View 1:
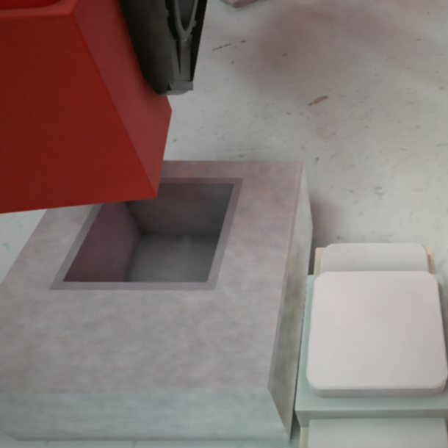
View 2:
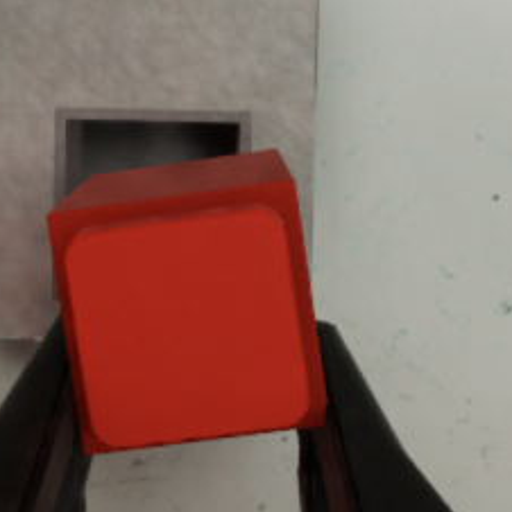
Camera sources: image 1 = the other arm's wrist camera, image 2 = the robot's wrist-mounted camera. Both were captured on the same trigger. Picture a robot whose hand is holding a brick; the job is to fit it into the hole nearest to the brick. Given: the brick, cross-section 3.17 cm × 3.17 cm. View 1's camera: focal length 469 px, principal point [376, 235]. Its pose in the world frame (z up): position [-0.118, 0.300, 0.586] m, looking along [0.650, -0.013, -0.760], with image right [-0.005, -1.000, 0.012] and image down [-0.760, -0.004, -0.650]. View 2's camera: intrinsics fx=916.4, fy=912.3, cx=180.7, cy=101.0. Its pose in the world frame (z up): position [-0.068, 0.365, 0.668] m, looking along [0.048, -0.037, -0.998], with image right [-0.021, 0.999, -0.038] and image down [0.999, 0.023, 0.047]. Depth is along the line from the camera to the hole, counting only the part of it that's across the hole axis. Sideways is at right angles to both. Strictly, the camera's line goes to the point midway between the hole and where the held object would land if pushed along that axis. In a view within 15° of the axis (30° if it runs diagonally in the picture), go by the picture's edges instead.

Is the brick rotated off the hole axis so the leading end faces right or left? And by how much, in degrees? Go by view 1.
0.7° left
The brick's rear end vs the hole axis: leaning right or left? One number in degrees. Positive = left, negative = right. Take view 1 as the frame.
-0.7
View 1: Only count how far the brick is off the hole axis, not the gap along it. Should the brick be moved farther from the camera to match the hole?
No
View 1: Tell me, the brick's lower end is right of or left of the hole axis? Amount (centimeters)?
0.48 cm left
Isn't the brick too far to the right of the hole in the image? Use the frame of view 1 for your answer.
No
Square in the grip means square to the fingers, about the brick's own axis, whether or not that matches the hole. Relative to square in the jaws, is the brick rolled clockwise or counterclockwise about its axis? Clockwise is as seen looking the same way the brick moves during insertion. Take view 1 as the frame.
Counterclockwise
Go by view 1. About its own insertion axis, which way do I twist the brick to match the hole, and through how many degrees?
Clockwise, through 9.7 degrees.
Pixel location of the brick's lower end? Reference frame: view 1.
[92, 156]
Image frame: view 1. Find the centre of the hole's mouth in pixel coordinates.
[156, 228]
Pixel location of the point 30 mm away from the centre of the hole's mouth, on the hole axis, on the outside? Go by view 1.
[105, 129]
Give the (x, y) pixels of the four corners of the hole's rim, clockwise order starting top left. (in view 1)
[113, 182], [234, 183], [207, 282], [62, 281]
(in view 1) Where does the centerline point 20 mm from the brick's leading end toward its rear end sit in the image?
[47, 76]
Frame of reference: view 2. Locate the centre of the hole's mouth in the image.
[151, 207]
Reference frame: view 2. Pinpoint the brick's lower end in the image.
[197, 254]
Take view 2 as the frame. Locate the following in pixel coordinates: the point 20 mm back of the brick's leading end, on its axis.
[193, 283]
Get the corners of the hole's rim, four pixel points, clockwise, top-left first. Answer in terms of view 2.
[66, 118], [240, 122], [236, 295], [63, 289]
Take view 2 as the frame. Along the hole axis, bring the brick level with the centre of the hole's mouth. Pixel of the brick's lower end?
[199, 232]
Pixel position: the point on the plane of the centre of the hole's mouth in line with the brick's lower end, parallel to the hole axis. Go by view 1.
[125, 214]
